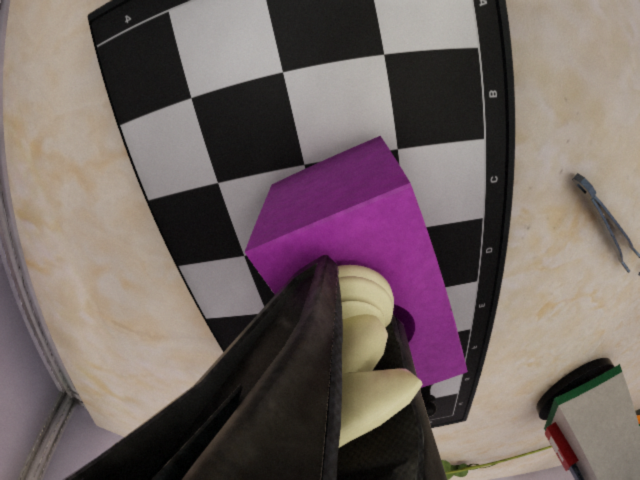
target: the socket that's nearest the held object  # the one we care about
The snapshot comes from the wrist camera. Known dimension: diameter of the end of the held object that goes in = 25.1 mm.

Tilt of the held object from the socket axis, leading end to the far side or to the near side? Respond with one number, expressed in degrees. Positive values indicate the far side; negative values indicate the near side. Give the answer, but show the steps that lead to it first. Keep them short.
If it were straight, the held object would be seen about 42° from end-on
It's seen about 40° from end-on
Its tail end leans 42 - 40 = 2° to the near side, so its leading end points to the far side
Answer: 2
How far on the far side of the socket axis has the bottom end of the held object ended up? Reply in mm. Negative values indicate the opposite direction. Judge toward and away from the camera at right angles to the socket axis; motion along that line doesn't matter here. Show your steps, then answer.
Leading end at [347, 301], socket at [374, 333]
Gap along the axis ≈ 2.6 mm
Pushed straight in, it lands at [346, 295]
Its miss has a component of 40.7 px to the near side
Scale that way ≈ 2.36 px/mm
Offset = 40.7 / 2.36 = 17.2 mm
Answer: -17.2
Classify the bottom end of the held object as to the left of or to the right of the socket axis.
left
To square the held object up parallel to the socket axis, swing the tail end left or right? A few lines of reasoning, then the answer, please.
Leading end at [347, 301]
30 mm back along its center line: [356, 392]
If it were straight, that would be at [352, 395]
The difference has a component of 4.2 px right
At about 4.8 px/mm, that's 4.2 / 4.8 = 0.9 mm
Its tail end leans asin(0.9 / 30) = 2° that way, so its leading end points left
Answer: left
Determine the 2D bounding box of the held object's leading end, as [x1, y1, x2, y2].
[301, 263, 392, 332]
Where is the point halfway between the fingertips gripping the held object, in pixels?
[326, 316]
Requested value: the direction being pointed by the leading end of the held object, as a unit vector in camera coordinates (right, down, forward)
[0.00, -0.49, 0.87]
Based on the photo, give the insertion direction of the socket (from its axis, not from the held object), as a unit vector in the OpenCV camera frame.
[0.02, -0.52, 0.85]
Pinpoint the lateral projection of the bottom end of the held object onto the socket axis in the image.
[374, 339]
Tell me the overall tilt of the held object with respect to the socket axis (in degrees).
2°
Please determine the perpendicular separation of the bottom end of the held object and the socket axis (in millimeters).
18.6 mm
